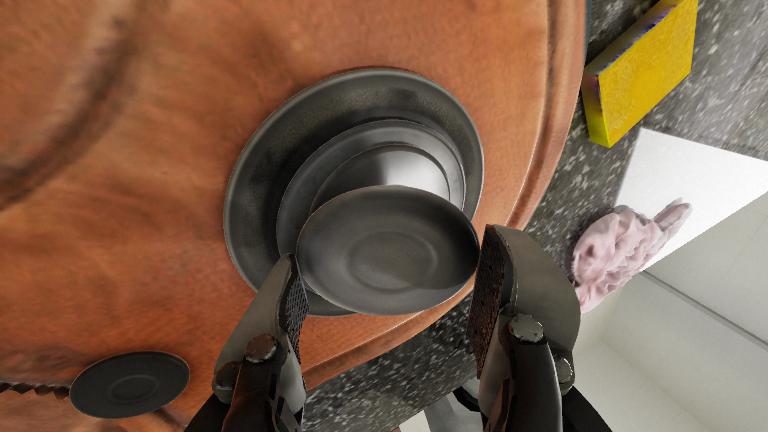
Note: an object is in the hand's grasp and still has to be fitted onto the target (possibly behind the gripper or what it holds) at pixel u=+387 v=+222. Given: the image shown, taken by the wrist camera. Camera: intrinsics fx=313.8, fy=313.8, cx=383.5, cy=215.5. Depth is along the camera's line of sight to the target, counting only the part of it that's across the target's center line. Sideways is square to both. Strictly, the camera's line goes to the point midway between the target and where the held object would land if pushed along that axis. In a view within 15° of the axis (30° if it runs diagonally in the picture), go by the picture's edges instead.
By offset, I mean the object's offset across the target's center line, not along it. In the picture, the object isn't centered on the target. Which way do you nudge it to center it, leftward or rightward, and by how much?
Rightward, 10.0 mm
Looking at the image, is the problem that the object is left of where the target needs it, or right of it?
It's left of it.
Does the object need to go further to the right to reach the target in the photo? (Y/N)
Y
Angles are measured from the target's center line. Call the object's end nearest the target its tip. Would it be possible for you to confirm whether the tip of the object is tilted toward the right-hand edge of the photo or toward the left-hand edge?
It is tilted toward the right-hand edge.
